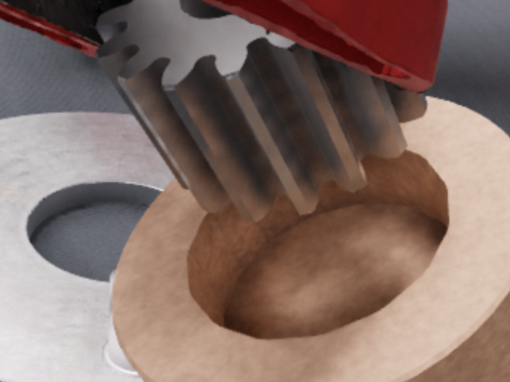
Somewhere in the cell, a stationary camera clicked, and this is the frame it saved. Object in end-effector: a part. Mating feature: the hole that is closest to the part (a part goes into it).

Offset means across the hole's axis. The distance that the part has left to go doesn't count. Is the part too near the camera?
No

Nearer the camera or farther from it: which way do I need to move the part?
Nearer the camera.

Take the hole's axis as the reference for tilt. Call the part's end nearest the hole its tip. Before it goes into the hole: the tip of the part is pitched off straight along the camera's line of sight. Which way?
Away from the lens

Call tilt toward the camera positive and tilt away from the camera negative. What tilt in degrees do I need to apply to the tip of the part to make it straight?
+2°

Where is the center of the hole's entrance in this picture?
[315, 231]

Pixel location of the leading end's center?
[300, 123]

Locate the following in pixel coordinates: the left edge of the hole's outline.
[187, 285]

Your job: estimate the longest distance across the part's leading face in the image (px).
268

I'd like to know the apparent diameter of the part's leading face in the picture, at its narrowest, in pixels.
161

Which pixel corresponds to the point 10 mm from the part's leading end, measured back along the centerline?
[276, 73]

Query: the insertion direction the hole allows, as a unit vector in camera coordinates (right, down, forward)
[0.24, 0.61, 0.75]

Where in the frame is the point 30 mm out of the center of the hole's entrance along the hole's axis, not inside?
[244, 75]

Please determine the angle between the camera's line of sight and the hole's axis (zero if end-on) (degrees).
50

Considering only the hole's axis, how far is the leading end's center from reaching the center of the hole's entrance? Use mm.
11.7 mm

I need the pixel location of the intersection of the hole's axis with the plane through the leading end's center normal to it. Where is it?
[290, 176]

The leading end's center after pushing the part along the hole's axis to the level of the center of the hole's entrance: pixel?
[323, 177]

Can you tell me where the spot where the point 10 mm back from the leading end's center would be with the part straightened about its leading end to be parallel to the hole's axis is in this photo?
[278, 70]
